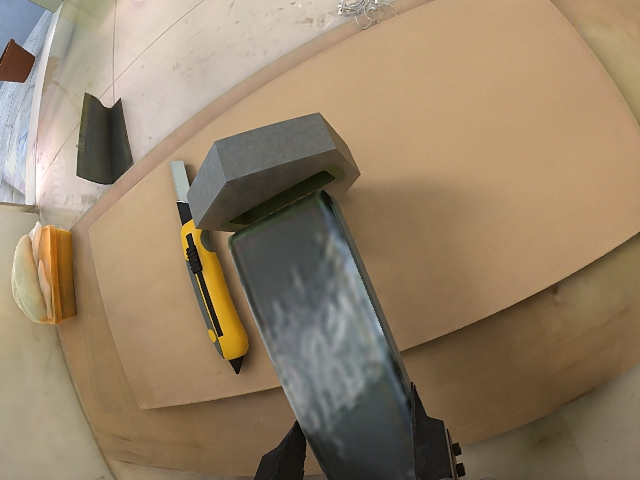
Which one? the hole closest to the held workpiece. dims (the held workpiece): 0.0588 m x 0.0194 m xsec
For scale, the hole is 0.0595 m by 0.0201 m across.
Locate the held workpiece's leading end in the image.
(278, 215)
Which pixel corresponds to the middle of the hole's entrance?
(281, 200)
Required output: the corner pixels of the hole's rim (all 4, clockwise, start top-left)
(227, 222), (324, 169), (336, 178), (247, 225)
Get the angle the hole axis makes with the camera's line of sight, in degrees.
71
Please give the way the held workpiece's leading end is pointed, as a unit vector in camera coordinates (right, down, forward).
[-0.37, -0.92, 0.16]
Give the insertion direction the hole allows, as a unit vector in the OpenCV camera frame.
[-0.36, -0.92, 0.16]
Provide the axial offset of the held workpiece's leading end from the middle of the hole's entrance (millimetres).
8.3
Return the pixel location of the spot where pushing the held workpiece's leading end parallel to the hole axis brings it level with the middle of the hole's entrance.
(272, 200)
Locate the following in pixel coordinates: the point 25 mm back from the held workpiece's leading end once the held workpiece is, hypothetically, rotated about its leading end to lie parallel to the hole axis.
(295, 261)
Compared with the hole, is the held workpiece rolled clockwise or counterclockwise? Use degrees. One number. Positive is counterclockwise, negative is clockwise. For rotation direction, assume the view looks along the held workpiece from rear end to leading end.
-2
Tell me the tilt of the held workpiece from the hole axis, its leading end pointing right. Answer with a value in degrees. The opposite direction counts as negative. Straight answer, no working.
0
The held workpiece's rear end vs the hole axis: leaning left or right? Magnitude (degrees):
0 deg
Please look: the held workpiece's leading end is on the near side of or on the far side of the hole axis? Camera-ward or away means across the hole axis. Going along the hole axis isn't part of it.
Near side
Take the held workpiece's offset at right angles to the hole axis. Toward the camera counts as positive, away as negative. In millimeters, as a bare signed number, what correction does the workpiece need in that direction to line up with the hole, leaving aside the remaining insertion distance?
-4.1
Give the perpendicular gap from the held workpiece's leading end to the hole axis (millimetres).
5.8
